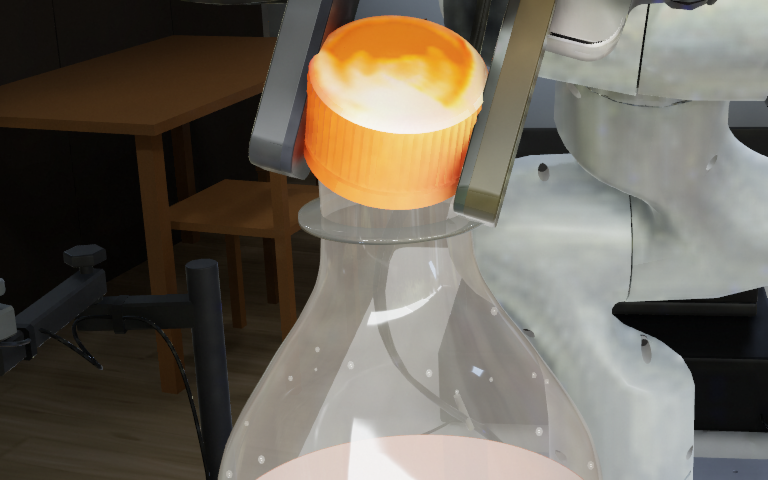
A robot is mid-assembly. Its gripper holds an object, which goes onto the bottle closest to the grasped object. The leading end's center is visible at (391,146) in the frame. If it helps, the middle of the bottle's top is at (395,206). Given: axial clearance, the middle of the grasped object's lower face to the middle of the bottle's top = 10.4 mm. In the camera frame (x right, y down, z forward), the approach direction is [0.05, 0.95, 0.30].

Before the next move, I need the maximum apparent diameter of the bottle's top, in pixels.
195

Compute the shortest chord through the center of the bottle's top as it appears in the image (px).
54

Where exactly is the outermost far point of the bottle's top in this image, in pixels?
(393,180)

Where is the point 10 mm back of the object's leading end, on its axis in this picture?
(396,100)

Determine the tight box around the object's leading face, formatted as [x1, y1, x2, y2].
[302, 88, 479, 209]

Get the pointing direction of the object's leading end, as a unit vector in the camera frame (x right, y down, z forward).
[-0.08, 0.68, 0.73]

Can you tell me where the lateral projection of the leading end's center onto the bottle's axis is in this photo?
(392,145)

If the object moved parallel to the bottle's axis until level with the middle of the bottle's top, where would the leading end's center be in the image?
(394,206)

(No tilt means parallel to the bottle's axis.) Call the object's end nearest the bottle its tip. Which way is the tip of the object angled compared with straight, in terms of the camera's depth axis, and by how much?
Away from the camera, 29°

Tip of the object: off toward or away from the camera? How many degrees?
Away, 29°

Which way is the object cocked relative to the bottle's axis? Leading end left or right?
left

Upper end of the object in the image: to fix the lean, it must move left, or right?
left
